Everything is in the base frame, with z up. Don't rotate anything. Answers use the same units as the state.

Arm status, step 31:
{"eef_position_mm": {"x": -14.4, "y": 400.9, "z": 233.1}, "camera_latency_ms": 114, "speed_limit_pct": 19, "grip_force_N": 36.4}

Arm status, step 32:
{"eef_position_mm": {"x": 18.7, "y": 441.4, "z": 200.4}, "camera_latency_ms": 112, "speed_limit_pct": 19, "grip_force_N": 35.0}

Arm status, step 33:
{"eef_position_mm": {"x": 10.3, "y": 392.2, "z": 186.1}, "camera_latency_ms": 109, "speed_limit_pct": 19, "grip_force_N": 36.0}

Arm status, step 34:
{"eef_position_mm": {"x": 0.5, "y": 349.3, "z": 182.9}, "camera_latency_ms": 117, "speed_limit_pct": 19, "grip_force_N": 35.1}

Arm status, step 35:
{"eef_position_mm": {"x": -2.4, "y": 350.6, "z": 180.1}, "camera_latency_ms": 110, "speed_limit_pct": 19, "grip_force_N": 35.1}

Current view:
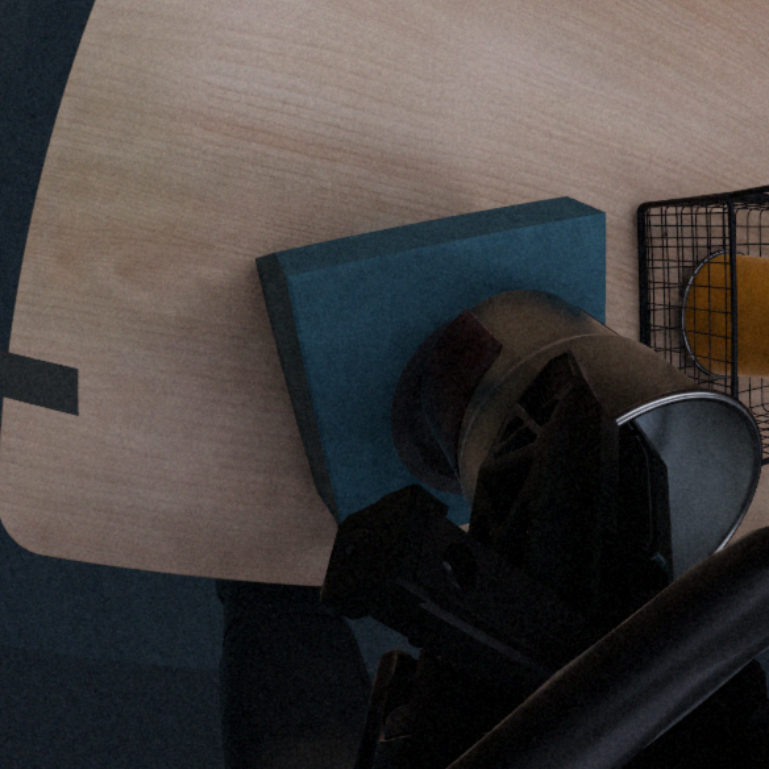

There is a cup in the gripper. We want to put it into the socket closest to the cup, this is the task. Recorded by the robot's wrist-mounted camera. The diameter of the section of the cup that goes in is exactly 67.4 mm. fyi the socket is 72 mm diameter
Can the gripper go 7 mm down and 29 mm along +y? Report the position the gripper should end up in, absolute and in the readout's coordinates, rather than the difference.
{"x": -2.4, "y": 379.6, "z": 173.1}
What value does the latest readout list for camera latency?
110 ms
